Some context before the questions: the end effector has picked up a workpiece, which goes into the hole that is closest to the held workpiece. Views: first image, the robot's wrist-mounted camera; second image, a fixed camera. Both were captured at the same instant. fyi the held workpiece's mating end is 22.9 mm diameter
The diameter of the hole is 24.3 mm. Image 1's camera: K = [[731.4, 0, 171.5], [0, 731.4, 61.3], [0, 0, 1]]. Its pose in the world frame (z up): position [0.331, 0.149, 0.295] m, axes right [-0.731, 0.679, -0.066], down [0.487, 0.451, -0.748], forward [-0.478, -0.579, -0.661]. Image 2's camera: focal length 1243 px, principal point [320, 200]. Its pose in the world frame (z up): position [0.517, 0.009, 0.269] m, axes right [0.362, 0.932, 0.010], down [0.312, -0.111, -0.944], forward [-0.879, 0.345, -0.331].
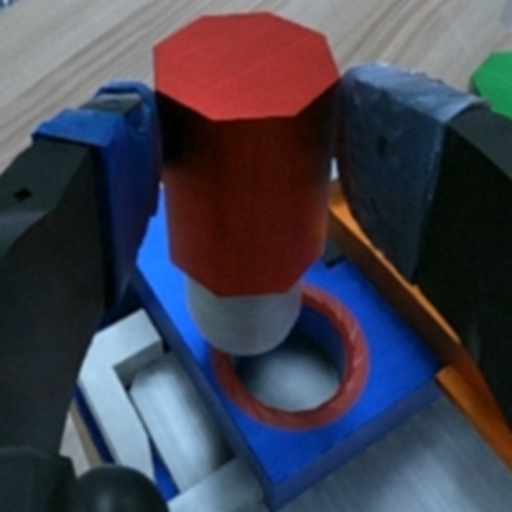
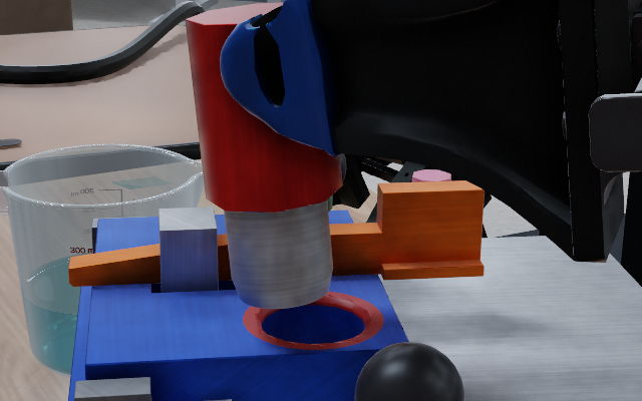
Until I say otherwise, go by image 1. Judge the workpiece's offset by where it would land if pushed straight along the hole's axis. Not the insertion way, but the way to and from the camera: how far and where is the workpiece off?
2.2 mm too far from the camera

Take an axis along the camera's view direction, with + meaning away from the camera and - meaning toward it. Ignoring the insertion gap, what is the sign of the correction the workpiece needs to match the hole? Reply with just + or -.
-

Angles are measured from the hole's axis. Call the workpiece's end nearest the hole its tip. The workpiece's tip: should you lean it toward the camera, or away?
away

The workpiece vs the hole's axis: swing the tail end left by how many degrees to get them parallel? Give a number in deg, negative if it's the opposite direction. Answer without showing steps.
-0.3

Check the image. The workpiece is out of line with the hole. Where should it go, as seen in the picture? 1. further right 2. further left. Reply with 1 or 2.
1

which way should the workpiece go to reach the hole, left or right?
right

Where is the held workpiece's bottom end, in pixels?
[243, 311]

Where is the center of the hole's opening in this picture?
[288, 348]

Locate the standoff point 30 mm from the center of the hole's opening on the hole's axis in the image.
[294, 269]

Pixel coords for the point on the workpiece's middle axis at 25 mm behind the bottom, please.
[243, 228]

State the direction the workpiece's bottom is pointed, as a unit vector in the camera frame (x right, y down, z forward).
[0.06, 0.81, 0.58]

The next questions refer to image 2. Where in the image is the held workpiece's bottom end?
[284, 292]

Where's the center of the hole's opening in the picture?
[313, 318]

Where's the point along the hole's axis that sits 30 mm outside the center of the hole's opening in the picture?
[314, 197]

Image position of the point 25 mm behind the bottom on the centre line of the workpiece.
[273, 186]

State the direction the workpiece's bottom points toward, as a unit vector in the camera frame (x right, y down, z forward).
[0.08, 0.96, 0.28]

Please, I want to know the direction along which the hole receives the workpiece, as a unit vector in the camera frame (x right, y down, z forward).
[-0.01, 0.94, 0.33]

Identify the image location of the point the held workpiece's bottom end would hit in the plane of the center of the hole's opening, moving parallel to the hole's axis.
[284, 331]

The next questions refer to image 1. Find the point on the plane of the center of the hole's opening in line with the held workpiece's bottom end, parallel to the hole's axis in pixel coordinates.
[243, 335]
